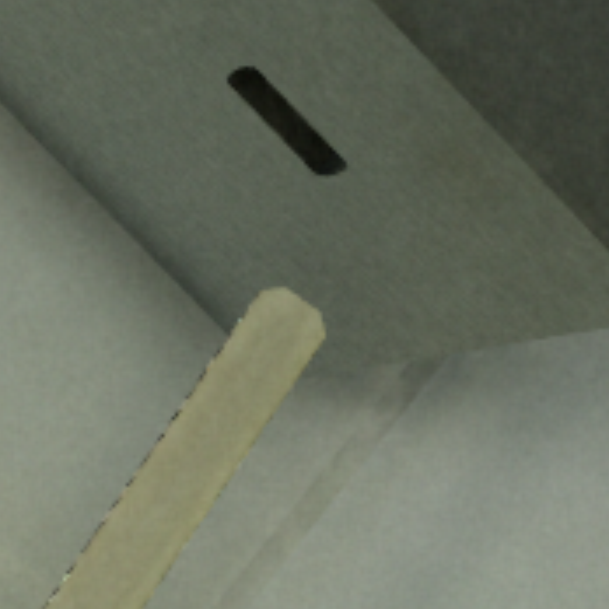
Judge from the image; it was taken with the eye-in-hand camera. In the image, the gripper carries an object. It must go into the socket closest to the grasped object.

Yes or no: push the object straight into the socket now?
No. Tilt the object's back end 8° left, pivoting on its leading end. Twist it 8° clockwise, as seen from its back end. Shift the object 9.4 mm left. Then slide it straight in.
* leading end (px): (300, 301)
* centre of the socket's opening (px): (286, 122)
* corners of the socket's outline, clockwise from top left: (223, 78), (249, 61), (351, 167), (321, 180)
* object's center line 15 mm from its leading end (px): (181, 475)
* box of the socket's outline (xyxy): [223, 61, 351, 180]
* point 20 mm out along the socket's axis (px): (95, 323)
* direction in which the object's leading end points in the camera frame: [0.57, -0.81, 0.14]
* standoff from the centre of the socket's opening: 9.1 mm
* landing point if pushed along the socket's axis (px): (387, 209)
